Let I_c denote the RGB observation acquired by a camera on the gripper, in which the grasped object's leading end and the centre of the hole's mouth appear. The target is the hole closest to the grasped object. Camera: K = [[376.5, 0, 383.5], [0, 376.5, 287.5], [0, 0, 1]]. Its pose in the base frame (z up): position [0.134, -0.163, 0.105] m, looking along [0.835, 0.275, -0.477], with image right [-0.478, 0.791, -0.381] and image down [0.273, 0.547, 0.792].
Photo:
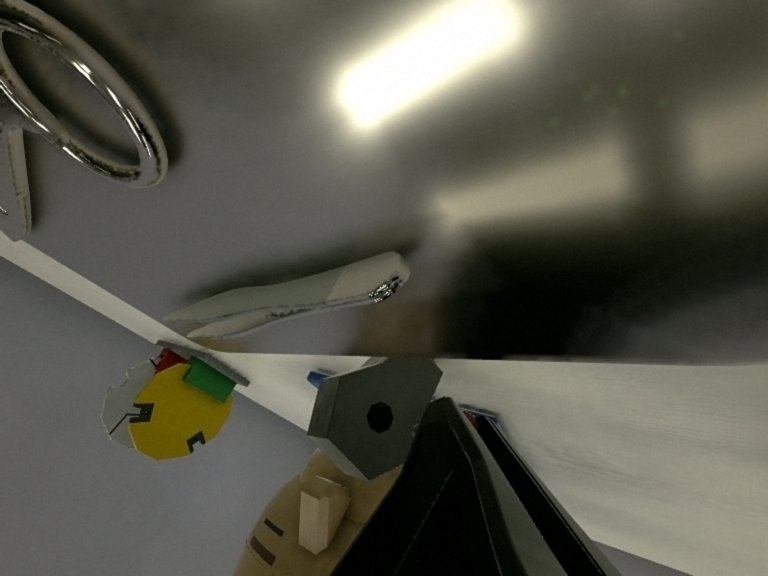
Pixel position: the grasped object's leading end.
(413, 432)
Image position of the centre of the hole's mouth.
(380, 417)
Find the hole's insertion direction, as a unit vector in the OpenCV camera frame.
[-0.48, 0.27, 0.83]
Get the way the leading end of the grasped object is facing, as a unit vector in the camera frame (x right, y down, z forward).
[-0.49, 0.34, 0.81]
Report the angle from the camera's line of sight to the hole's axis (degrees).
28 deg
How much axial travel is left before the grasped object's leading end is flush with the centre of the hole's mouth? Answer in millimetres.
20.0 mm
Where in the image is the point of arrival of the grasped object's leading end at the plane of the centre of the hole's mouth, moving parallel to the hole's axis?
(389, 430)
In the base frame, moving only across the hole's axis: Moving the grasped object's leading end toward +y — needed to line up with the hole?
no
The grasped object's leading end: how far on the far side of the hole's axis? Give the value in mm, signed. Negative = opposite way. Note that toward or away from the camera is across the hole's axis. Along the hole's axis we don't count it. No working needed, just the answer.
5.0
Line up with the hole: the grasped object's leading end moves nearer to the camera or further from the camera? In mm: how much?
nearer, 5.0 mm
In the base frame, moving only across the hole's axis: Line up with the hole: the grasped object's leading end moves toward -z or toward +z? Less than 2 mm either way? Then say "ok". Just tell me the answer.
-z
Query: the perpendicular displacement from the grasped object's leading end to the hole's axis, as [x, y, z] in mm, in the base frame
[0.0, -6.7, -3.0]
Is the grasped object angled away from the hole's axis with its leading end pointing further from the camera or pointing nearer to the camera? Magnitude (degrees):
0 deg
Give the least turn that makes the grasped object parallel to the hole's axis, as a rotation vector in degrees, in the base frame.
[0, 4, -1]
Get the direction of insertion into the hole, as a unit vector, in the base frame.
[1.00, 0.00, 0.00]
